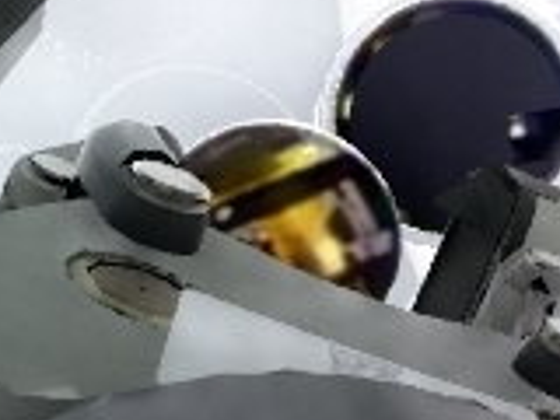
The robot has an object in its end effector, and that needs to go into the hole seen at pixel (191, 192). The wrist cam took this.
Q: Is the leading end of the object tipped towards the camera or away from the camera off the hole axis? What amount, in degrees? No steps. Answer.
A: 1° towards
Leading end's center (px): (275, 239)
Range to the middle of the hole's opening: 19.2 cm
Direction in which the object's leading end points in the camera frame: [0.11, -0.23, 0.97]
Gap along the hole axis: 9 mm
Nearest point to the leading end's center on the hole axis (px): (182, 210)
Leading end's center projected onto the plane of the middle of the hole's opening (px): (279, 220)
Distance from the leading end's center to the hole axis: 18 mm
